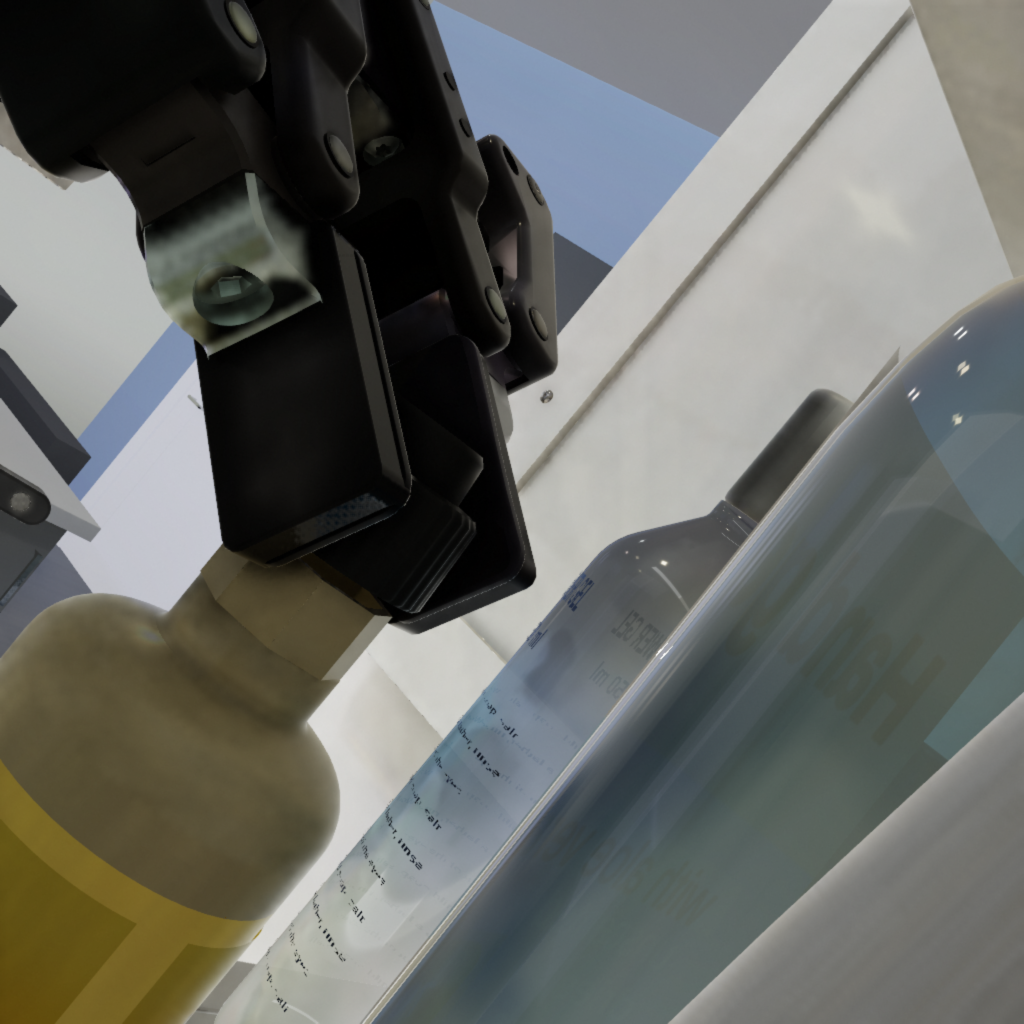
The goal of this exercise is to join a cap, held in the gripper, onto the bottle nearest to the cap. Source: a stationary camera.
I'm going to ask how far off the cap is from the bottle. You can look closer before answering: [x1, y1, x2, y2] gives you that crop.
[200, 360, 510, 670]
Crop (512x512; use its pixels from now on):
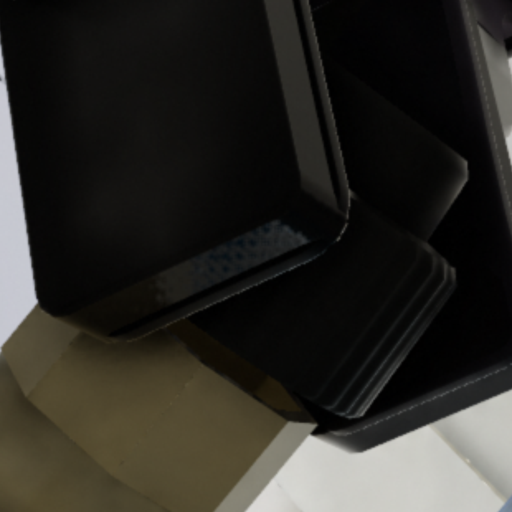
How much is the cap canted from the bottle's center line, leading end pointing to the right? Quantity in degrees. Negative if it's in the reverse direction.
+3
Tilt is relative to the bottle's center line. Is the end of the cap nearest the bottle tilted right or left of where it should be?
right
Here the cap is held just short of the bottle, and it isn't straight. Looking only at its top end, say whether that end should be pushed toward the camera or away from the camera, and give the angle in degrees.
Toward the camera, 2°
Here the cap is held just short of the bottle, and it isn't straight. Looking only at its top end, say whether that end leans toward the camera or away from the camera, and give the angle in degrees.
Away from the camera, 2°
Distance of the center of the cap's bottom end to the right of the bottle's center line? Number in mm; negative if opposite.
-0.5
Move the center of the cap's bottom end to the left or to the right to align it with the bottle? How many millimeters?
0.5 mm right
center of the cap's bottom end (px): (212, 313)
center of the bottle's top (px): (204, 334)
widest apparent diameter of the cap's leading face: 363 px
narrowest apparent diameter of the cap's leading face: 38 px
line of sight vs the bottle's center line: 82°
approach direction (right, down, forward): [-0.64, 0.77, 0.03]
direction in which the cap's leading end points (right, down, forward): [-0.59, 0.80, 0.00]
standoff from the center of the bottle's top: 1.8 mm
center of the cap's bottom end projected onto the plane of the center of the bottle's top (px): (198, 331)
